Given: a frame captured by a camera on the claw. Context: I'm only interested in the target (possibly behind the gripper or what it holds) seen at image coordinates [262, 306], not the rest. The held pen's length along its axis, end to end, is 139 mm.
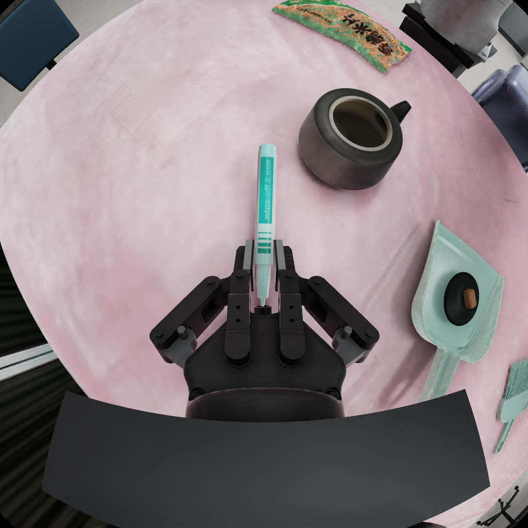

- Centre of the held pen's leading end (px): (262, 306)
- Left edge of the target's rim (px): (255, 306)
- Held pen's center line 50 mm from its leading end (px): (264, 248)
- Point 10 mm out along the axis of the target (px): (262, 295)
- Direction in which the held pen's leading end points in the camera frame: [-0.03, 0.99, 0.10]
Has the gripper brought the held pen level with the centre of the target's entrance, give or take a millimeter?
Yes
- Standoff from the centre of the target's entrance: 1 mm
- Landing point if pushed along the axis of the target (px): (262, 307)
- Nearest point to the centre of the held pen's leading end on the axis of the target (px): (262, 305)
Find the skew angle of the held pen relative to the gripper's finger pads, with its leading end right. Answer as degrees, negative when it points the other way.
-2
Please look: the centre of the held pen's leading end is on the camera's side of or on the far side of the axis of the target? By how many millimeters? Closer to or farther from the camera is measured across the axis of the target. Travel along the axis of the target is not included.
Can't tell exactly from this view: somewhere between 20 mm to the camera's side and 8 mm to the far side. I'd look again from closer, or from another side.
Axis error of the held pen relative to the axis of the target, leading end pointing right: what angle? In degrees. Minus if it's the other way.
-4
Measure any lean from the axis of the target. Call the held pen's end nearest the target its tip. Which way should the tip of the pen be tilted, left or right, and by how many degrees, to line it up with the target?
Right, 4 degrees
